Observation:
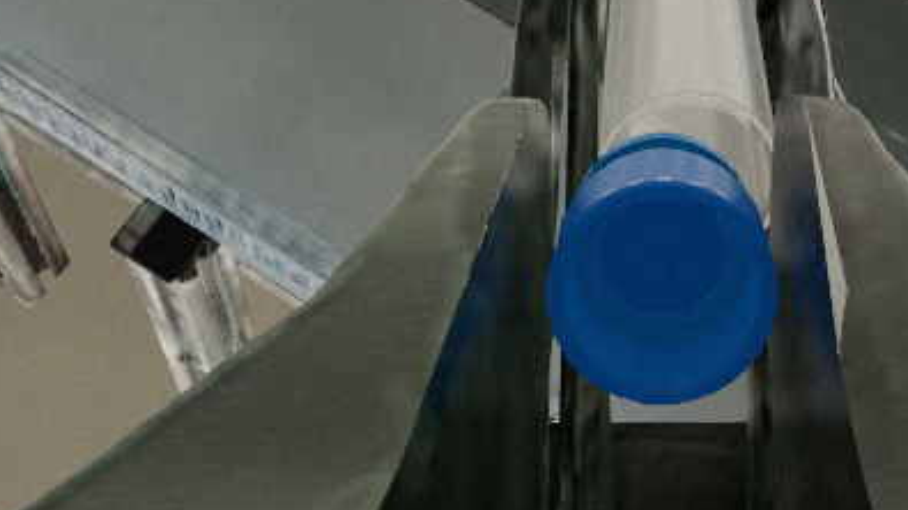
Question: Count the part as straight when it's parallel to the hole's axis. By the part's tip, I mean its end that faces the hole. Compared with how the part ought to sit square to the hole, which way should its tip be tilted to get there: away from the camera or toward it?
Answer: Toward it

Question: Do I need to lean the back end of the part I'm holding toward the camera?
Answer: No.

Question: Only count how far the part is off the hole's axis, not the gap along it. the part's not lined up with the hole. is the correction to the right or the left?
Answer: to the right

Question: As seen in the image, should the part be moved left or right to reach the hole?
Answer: Right

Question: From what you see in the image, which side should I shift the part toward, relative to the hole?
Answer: The right
